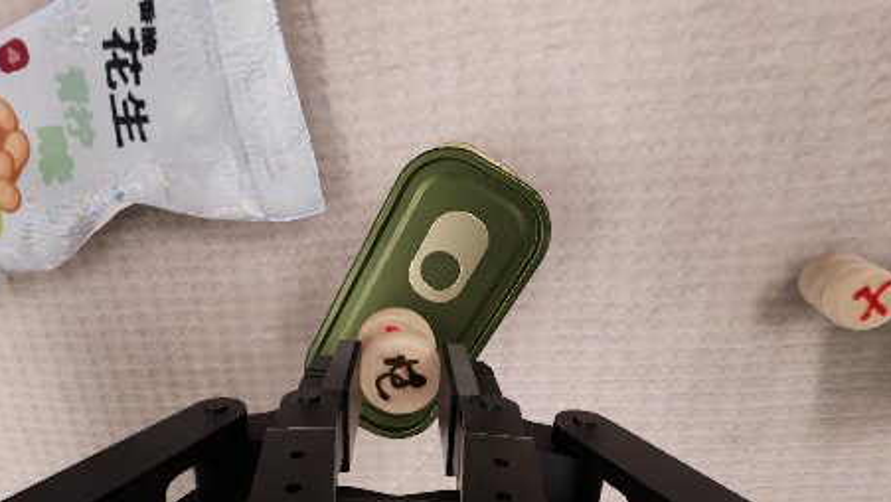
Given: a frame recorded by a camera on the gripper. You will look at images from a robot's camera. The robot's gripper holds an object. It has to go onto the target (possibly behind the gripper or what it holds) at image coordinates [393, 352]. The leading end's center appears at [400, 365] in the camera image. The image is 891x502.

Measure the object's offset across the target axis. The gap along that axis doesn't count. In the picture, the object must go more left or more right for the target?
More left
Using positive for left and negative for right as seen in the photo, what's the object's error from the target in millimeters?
-3 mm
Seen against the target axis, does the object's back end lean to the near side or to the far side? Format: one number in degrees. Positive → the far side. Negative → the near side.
-3
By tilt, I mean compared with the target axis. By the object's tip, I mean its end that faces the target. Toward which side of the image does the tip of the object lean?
Left
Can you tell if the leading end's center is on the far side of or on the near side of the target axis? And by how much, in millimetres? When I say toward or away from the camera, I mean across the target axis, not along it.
3 mm to the far side
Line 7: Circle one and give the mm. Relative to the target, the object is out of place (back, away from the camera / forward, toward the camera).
Back, away from the camera, 3 mm
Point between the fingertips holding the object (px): [400, 382]
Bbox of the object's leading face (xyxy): [361, 329, 439, 400]
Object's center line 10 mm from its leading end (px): [400, 378]
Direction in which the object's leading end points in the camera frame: [0.02, -0.36, 0.93]
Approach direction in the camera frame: [0.13, -0.38, 0.92]
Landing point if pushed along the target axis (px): [401, 363]
